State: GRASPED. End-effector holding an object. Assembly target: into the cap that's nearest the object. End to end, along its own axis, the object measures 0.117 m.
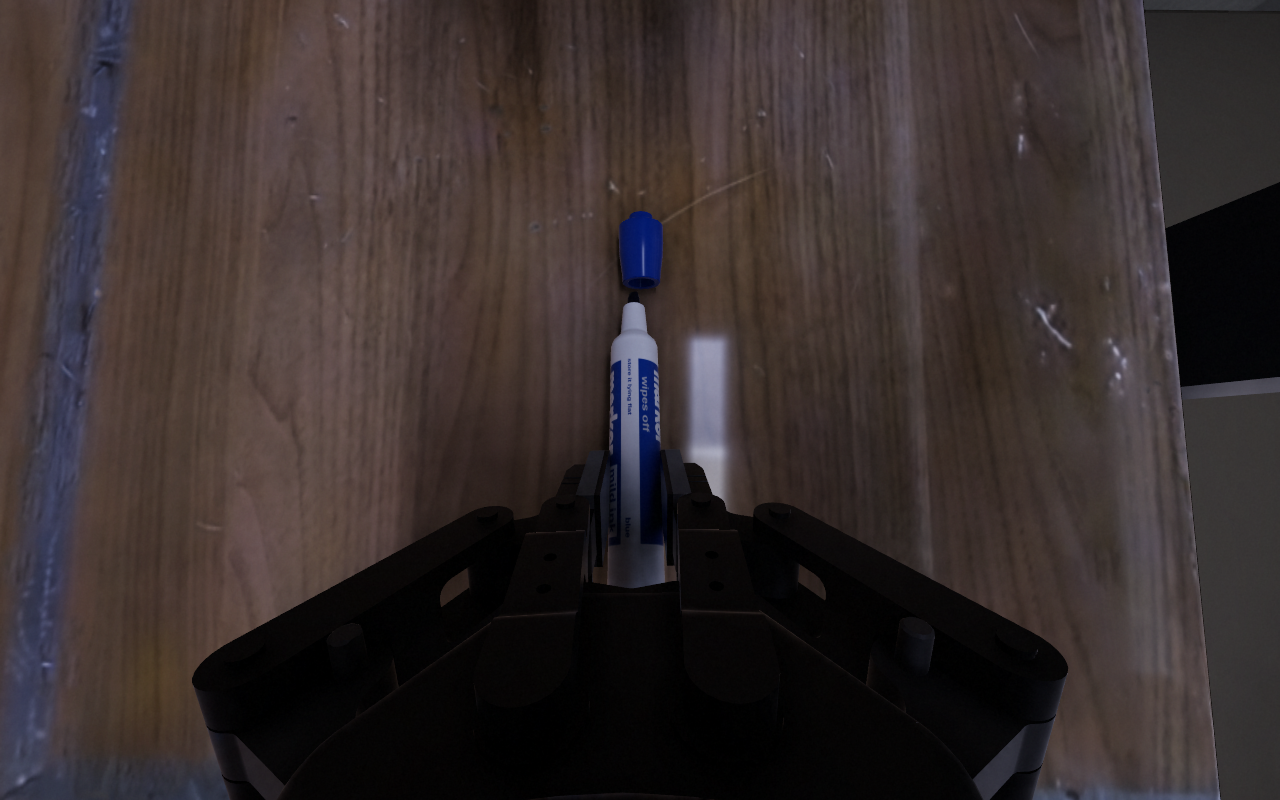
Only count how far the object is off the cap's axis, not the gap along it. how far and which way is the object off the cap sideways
4 mm left
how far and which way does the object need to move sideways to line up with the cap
4 mm right
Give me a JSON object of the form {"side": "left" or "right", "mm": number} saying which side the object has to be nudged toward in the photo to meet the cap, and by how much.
{"side": "right", "mm": 4}
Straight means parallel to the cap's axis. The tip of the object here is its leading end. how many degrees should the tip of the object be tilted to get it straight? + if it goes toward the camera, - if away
+17°
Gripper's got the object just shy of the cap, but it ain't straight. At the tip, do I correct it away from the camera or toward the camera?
Toward
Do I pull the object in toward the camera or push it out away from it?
Pull it in toward the camera, 3 mm.
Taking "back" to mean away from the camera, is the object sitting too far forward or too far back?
too far back
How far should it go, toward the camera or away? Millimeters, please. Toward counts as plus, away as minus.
+3 mm
